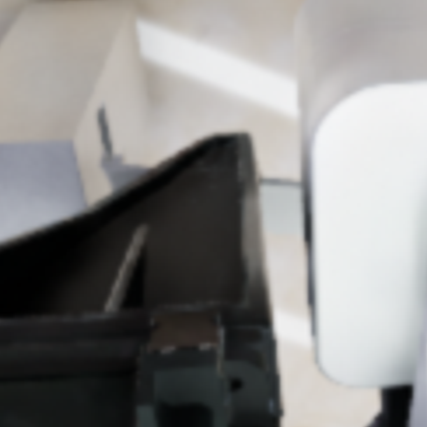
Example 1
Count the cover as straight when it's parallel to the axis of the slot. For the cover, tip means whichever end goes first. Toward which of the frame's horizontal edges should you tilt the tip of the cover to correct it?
Toward the bottom edge
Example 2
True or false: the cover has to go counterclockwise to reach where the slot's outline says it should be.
False.
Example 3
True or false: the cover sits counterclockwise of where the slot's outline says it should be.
True.
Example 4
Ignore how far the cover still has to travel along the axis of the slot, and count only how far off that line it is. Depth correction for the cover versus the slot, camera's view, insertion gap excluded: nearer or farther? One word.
farther
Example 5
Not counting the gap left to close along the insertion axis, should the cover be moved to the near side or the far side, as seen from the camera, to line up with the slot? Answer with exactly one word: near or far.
far
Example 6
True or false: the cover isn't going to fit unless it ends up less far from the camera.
False
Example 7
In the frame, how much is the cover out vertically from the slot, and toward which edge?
9.1 mm, toward the bottom edge
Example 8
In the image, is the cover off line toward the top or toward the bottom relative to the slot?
Toward the bottom
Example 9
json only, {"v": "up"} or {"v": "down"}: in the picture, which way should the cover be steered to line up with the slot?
{"v": "up"}
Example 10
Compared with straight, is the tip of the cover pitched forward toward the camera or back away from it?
The tip is pitched back away from the camera.
